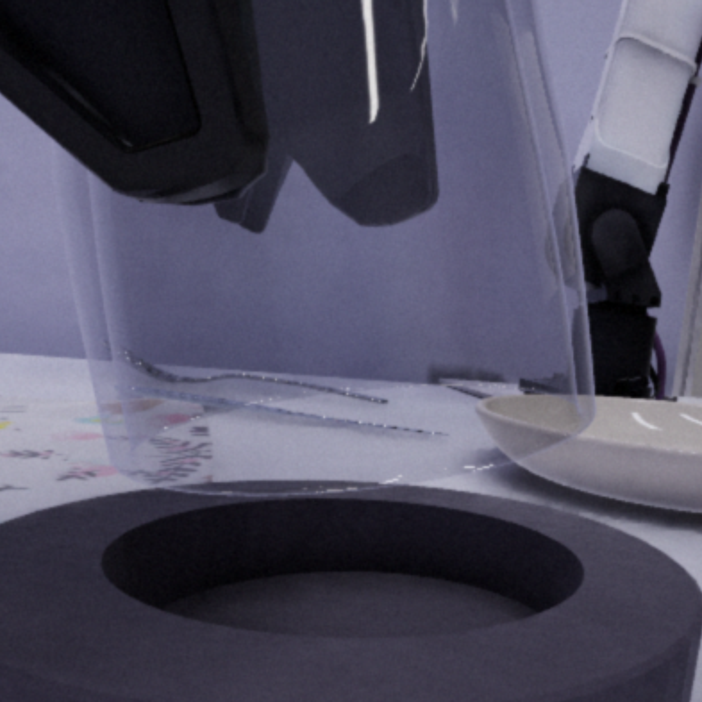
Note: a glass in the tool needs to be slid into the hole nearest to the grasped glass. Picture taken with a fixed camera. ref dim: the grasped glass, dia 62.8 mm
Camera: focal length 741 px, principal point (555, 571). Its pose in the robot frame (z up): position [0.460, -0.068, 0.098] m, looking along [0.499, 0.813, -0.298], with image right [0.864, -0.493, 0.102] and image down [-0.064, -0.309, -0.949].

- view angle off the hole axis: 73°
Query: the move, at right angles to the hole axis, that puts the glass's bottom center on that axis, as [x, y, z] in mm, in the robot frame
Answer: [0.1, 1.8, 0.0]
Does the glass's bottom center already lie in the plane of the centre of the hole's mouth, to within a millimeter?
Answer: no
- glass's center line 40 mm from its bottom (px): (317, 84)
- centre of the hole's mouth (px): (362, 549)
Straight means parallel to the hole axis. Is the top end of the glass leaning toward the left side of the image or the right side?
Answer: Left side
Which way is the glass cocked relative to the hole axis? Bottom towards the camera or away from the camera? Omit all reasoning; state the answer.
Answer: away
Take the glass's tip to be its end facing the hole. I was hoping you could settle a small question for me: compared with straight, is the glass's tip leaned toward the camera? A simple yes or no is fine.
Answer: No
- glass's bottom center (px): (368, 426)
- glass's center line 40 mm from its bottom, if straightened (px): (377, 95)
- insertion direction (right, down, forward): [-0.10, 0.95, 0.30]
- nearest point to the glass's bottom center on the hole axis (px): (365, 424)
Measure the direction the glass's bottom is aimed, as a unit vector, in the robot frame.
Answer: [0.18, 0.02, -0.98]
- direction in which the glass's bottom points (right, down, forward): [0.05, 0.91, 0.40]
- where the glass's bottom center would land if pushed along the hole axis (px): (365, 552)
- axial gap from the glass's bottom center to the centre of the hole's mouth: 18 mm
